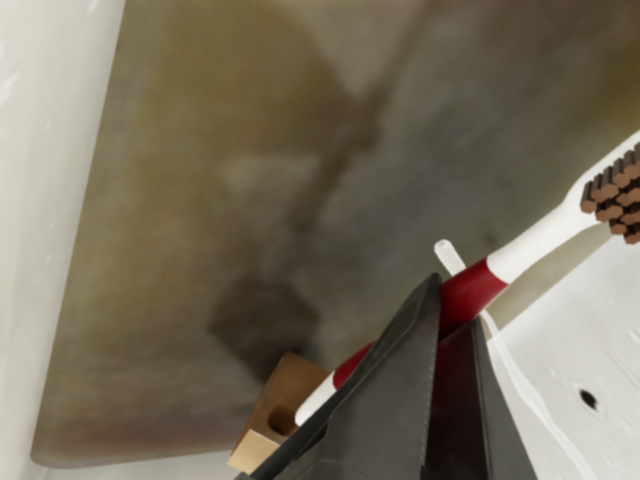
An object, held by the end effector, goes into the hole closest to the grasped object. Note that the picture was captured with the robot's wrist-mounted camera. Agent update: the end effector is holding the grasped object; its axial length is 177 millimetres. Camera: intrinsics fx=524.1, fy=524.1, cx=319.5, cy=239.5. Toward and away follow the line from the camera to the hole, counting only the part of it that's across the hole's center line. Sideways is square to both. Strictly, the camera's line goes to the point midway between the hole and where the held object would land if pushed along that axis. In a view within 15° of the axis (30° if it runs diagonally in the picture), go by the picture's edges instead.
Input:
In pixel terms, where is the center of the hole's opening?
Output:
(283, 420)

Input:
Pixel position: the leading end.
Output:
(298, 422)

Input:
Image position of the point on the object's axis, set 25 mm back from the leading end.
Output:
(330, 398)

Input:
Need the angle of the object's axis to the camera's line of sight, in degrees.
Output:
36.4

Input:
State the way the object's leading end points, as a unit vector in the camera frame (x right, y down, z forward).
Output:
[-0.51, 0.58, 0.63]

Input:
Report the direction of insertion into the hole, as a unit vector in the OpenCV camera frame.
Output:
[-0.38, 0.66, 0.65]

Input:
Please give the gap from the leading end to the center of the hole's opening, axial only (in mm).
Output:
5.8

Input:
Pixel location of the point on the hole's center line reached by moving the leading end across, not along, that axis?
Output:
(287, 414)

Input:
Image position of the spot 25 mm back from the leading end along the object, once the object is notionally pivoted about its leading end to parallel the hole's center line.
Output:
(321, 393)

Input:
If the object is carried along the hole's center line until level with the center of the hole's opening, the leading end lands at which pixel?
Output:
(293, 428)

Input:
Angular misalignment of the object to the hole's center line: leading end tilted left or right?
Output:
Left
